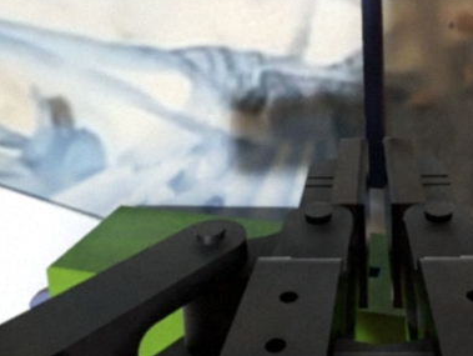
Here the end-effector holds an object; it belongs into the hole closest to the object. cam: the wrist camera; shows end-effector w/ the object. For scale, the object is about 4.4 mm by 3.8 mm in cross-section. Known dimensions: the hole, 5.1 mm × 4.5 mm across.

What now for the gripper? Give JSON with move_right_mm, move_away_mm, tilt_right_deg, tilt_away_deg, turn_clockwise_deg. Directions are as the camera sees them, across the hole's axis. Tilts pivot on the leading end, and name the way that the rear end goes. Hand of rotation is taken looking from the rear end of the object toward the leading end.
{"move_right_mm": -2.1, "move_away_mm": 2.6, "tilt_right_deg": 1, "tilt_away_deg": -1, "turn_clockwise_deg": 1}

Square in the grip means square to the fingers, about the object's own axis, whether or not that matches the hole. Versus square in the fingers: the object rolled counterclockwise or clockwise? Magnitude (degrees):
Hard to tell from this view: somewhere between 29° clockwise and 0°. A closer look or another angle would help.

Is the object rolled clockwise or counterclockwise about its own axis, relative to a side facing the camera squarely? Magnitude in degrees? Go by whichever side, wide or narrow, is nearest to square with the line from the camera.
Unclear from this view: somewhere between 32° clockwise and 3° clockwise. A closer look or another angle would help.

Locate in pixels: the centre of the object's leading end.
(376, 185)

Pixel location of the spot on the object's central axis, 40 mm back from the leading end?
(372, 26)

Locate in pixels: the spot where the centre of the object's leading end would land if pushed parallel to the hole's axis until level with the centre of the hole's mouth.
(377, 277)

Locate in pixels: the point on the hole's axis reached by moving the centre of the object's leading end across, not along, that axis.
(367, 180)
